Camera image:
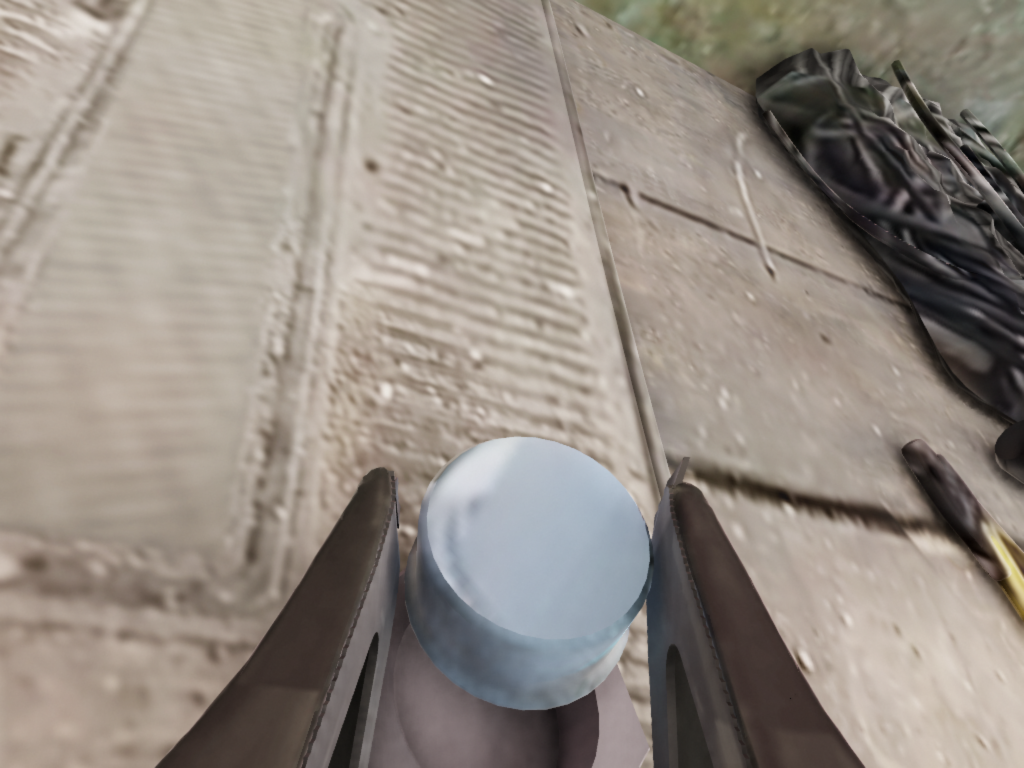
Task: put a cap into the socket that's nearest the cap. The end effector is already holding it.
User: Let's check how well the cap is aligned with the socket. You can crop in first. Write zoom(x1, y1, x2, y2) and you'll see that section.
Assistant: zoom(210, 318, 660, 768)
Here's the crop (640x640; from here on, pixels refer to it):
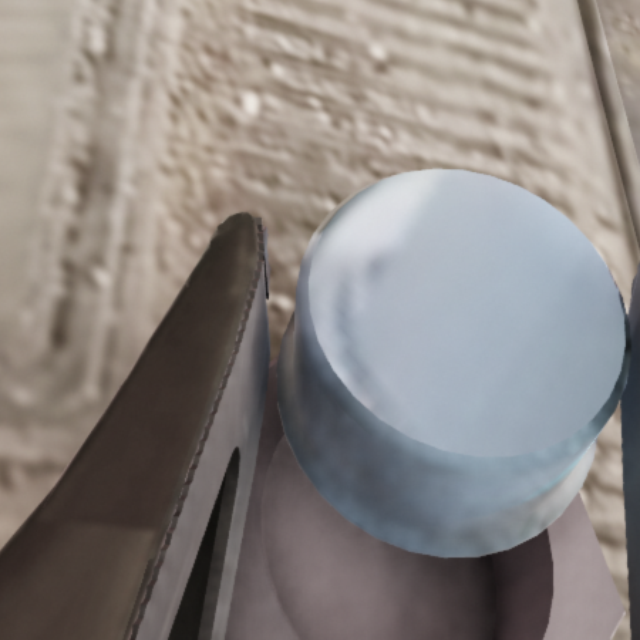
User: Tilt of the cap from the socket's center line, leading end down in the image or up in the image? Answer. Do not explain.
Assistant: Down
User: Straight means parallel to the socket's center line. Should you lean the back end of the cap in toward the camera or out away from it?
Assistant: away
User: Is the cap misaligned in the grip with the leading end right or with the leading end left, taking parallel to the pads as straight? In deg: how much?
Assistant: Left, 7.7°
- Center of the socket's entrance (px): (414, 534)
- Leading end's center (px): (438, 390)
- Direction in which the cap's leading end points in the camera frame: [-0.19, 0.63, 0.76]
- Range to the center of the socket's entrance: 12.3 cm
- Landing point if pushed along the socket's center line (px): (381, 437)
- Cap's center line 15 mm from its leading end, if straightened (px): (513, 330)
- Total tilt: 17.3°
